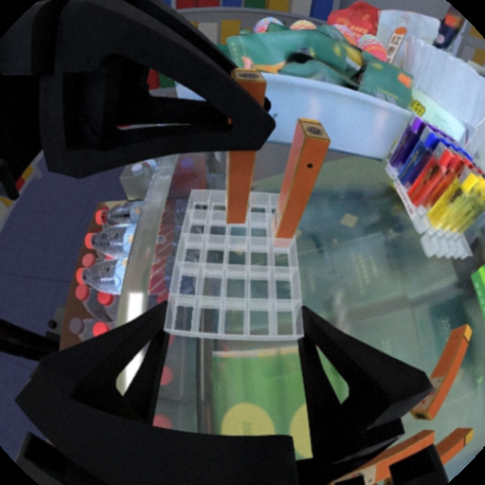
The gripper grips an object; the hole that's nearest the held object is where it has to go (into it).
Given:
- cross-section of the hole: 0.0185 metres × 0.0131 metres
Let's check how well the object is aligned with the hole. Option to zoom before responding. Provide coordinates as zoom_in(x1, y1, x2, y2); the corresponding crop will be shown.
zoom_in(180, 120, 310, 250)
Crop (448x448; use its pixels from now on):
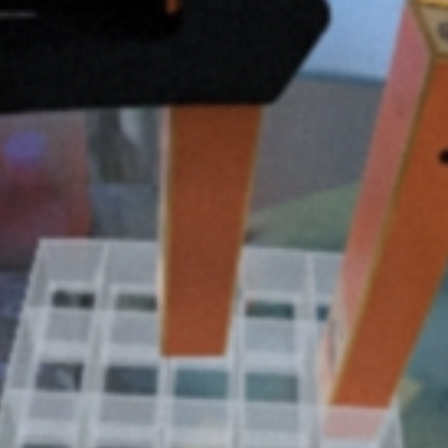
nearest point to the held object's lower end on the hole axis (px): (205, 331)

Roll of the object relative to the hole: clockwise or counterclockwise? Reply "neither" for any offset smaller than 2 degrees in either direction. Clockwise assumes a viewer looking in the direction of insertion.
counterclockwise

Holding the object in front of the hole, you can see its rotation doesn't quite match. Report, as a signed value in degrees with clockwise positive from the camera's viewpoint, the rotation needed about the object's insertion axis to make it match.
+7 degrees
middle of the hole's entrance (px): (203, 356)
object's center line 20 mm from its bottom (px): (197, 237)
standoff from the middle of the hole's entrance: 7.1 mm
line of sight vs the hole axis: 38 degrees

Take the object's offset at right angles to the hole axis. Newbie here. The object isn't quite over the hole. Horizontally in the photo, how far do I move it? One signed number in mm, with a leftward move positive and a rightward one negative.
-2.8 mm

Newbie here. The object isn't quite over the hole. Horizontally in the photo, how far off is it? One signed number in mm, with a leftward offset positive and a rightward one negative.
+2.8 mm

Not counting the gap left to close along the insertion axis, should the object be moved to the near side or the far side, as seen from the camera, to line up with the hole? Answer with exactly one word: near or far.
near

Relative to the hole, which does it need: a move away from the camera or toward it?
toward
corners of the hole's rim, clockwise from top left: (170, 315), (239, 319), (238, 400), (163, 396)
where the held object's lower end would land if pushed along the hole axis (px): (188, 344)
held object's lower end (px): (190, 319)
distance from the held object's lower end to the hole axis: 3.8 mm
